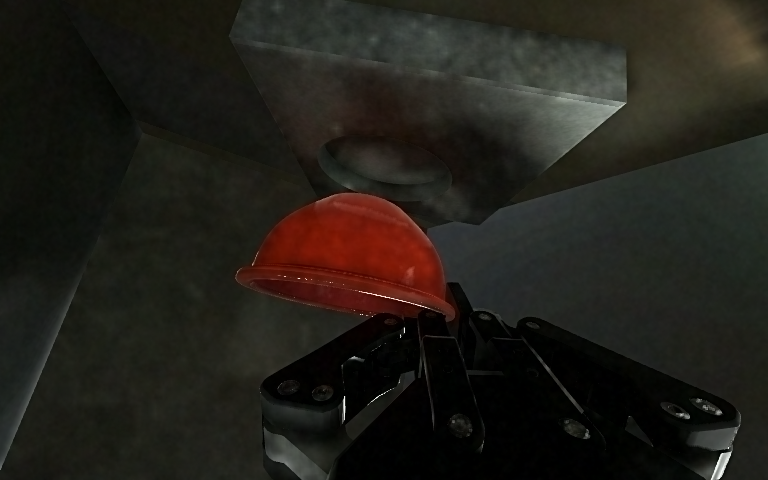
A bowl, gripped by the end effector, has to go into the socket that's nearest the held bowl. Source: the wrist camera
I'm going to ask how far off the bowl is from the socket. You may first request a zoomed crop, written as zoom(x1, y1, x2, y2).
zoom(250, 50, 530, 330)
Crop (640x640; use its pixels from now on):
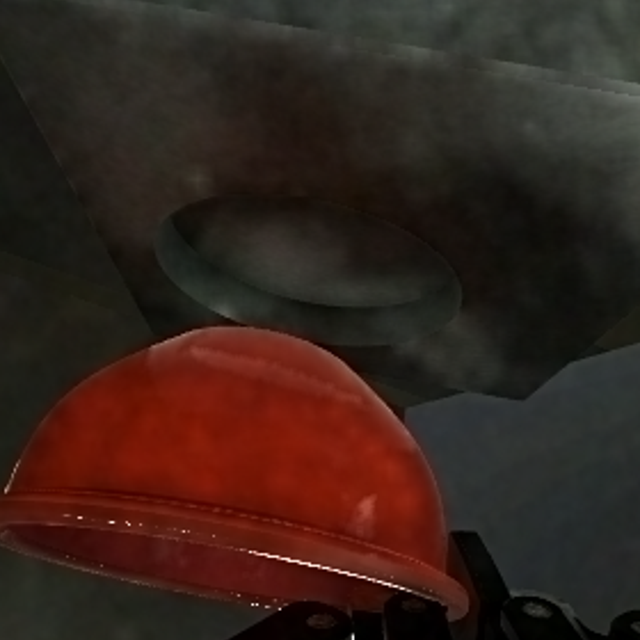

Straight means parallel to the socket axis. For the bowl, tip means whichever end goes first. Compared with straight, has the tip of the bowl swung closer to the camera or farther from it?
farther

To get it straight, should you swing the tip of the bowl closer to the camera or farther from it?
closer

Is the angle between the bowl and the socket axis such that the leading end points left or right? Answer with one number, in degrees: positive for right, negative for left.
-0.5

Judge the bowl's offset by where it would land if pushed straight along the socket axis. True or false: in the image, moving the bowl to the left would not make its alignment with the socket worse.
False

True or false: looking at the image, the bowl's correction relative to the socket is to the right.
True
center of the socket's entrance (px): [306, 285]
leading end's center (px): [264, 371]
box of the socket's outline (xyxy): [154, 193, 462, 346]
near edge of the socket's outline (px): [327, 201]
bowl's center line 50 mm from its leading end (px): [224, 568]
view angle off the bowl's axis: 66.3°
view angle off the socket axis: 64.5°
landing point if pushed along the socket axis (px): [282, 281]
